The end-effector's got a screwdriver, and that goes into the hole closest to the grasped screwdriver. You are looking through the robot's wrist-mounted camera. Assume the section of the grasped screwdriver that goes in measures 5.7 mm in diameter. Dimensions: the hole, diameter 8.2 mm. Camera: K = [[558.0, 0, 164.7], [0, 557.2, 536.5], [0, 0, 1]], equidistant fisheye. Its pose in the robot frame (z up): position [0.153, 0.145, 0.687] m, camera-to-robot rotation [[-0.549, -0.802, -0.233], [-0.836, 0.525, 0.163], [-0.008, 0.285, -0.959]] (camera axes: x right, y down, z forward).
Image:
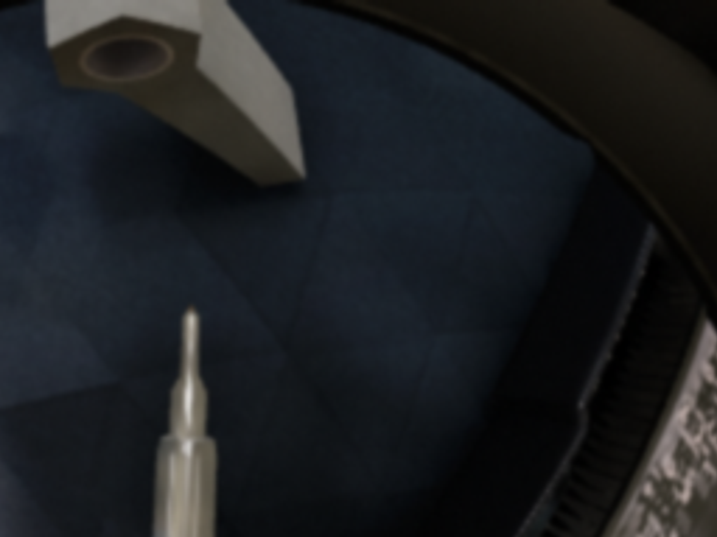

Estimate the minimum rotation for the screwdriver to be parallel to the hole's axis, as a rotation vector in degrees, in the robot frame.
[0, -1, 7]

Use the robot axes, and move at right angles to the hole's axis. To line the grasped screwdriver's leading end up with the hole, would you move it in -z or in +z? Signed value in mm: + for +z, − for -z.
11.2

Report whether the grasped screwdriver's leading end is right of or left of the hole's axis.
Right

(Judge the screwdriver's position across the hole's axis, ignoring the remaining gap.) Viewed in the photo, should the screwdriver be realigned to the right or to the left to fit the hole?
Left

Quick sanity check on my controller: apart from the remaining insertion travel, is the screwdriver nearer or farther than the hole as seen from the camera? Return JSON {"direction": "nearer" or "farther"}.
{"direction": "farther"}

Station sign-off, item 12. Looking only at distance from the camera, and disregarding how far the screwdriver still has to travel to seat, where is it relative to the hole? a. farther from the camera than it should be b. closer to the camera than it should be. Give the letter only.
a

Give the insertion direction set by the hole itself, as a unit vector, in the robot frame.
[0.88, -0.47, 0.00]

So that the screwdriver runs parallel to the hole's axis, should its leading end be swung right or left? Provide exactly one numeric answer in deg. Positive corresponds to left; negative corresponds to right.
7

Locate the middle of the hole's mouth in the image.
[126, 59]

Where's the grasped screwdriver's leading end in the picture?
[191, 305]

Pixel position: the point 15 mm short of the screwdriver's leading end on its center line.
[186, 436]

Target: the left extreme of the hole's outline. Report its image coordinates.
[85, 64]

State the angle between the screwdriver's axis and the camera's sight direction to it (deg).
82

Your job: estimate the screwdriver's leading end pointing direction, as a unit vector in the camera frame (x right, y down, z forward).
[0.03, -0.96, -0.27]

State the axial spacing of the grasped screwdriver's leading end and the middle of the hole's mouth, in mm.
25.9

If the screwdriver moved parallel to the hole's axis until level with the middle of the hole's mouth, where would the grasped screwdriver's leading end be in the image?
[170, 102]
